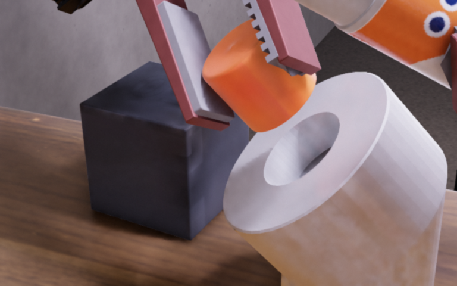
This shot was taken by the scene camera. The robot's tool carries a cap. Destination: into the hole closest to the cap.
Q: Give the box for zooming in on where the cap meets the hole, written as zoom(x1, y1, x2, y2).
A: zoom(180, 10, 400, 230)
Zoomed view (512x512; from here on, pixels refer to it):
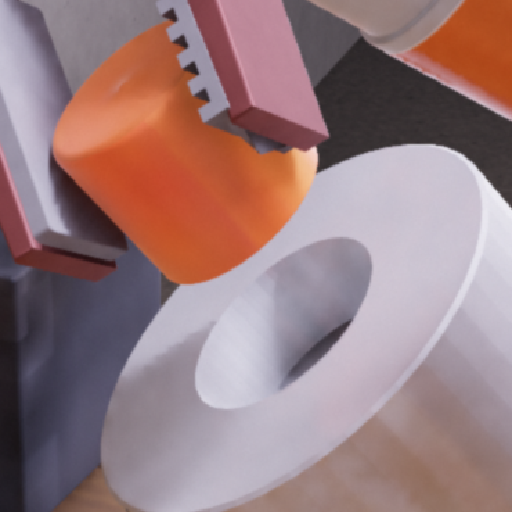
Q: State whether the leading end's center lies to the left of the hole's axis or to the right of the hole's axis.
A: right
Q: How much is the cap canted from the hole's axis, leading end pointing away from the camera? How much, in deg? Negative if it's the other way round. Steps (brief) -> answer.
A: If it were straight, the cap would be seen about 66° from end-on
It's seen about 64° from end-on
Its rear end leans 66 - 64 = 2° nearer to the camera, so its leading end points further from the camera
So: 2
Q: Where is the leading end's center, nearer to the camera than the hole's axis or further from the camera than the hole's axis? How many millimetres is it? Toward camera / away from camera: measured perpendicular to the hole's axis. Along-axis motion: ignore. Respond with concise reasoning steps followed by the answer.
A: Leading end at [238, 209], hole at [281, 321]
Gap along the axis ≈ 17.1 mm
Pushed straight in, it lands at [314, 290]
Its miss has a component of 0.0 px further from the camera
Scale that way ≈ 3.26 px/mm
Offset = 0.0 / 3.26 = 0.0 mm
So: 0.0 mm
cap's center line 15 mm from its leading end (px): [169, 136]
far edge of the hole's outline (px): [248, 285]
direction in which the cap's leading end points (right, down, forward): [0.65, 0.64, 0.42]
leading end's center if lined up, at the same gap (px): [205, 241]
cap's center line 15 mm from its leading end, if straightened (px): [169, 135]
